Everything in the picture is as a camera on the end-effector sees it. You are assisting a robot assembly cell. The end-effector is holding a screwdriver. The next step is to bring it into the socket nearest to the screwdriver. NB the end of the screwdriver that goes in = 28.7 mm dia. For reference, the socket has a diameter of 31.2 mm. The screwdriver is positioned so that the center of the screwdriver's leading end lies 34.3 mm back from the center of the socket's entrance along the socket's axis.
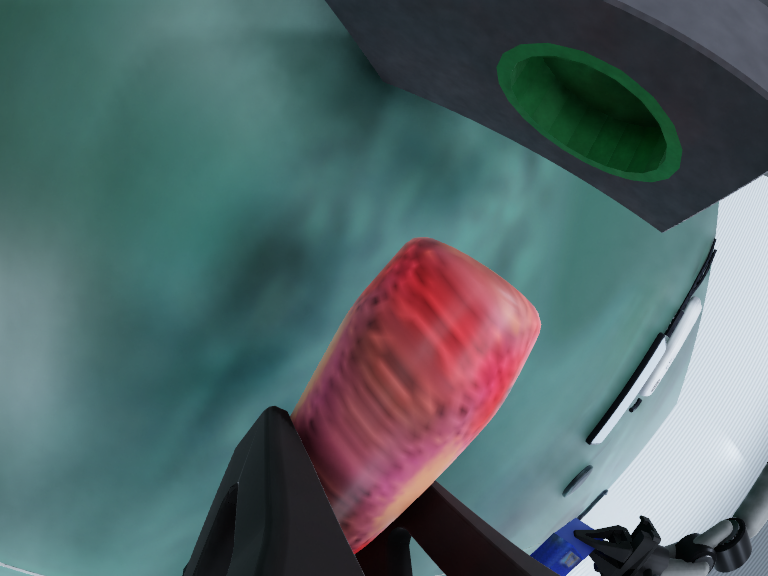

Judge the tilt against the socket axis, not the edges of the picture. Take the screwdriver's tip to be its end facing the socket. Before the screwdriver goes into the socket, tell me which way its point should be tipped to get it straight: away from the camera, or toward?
Toward
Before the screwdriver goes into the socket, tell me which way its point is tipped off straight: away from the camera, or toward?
Away
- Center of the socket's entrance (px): [586, 119]
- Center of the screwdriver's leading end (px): [480, 275]
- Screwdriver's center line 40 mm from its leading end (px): [347, 463]
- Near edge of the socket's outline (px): [610, 76]
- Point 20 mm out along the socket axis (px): [534, 209]
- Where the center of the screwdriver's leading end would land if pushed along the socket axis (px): [577, 113]
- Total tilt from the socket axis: 7.4°
